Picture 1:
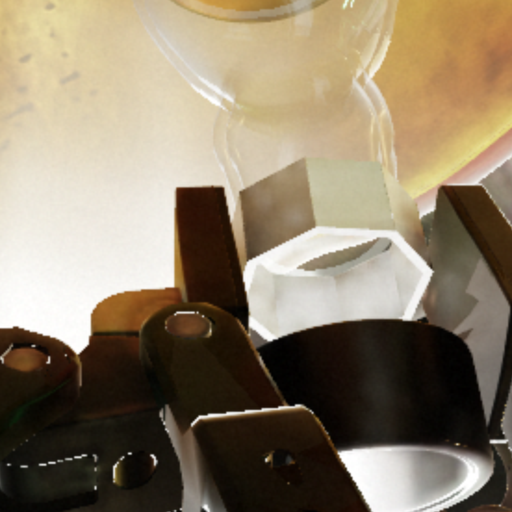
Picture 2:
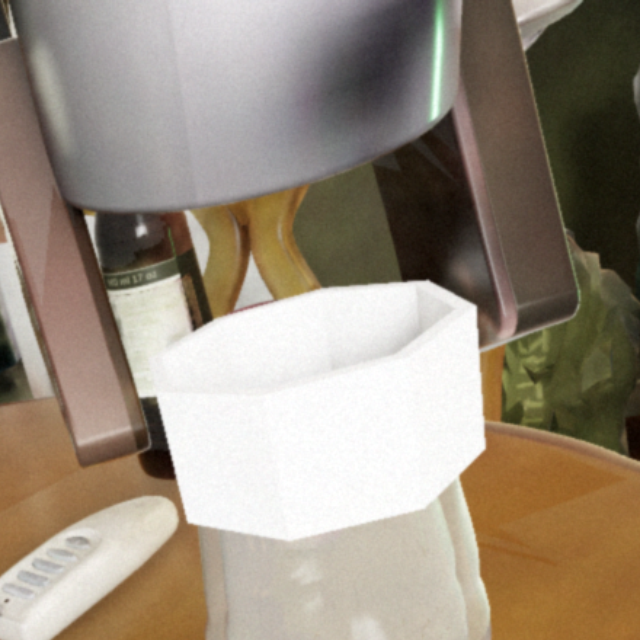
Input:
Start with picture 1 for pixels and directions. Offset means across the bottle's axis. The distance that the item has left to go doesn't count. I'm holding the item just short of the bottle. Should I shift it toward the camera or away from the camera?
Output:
I should shift it away from the camera.
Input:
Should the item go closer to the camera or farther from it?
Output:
Farther
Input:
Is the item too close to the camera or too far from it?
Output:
Too close
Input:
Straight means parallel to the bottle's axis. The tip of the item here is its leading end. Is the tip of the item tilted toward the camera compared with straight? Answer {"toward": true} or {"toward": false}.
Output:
{"toward": true}
